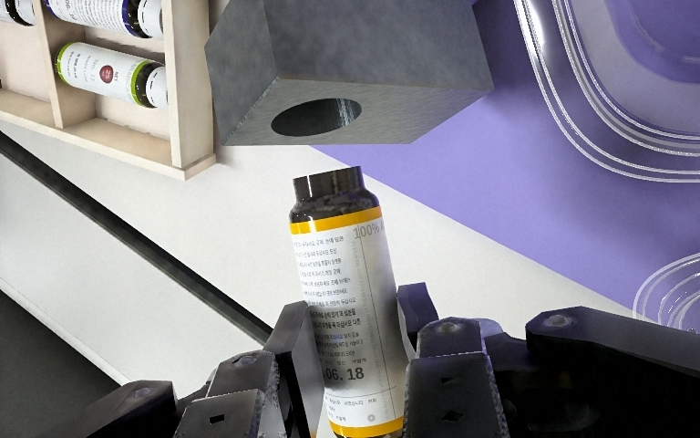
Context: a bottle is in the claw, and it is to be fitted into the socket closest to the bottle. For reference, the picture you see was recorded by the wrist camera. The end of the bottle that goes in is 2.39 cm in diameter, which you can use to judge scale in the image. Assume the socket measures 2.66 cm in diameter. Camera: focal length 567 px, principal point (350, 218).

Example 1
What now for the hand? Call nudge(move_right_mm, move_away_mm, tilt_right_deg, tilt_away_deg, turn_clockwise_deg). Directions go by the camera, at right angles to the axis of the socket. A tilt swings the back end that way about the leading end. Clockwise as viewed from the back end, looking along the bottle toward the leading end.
nudge(0.4, 13.1, 1, -15, 0)
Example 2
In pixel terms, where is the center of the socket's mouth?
(316, 118)
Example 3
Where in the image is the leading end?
(326, 172)
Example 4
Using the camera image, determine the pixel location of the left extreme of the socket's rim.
(271, 128)
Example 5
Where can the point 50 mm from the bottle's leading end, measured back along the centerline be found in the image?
(363, 358)
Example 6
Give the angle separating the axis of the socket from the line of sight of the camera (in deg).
69 degrees
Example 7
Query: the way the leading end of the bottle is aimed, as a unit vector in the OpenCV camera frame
[-0.19, -0.98, -0.07]
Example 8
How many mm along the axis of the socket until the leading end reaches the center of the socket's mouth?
20.0 mm
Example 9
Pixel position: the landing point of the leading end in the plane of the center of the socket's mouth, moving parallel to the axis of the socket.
(311, 101)
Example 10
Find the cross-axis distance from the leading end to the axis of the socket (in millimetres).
13.1 mm
